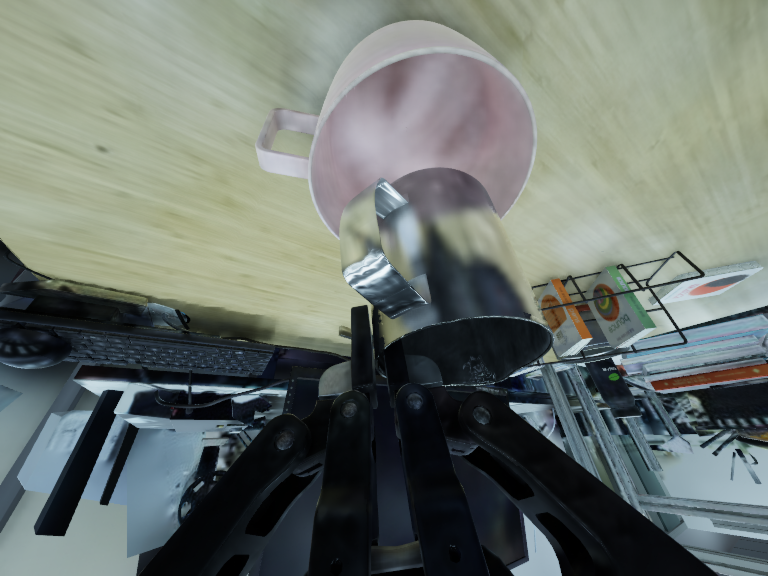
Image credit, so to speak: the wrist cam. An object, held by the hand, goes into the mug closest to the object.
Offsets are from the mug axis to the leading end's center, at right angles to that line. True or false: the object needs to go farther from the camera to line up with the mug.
False
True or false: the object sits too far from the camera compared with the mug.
True
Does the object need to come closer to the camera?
Yes.
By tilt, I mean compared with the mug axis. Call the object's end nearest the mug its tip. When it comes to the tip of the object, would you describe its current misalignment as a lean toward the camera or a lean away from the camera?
Away
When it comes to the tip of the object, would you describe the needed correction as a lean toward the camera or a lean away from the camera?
Toward
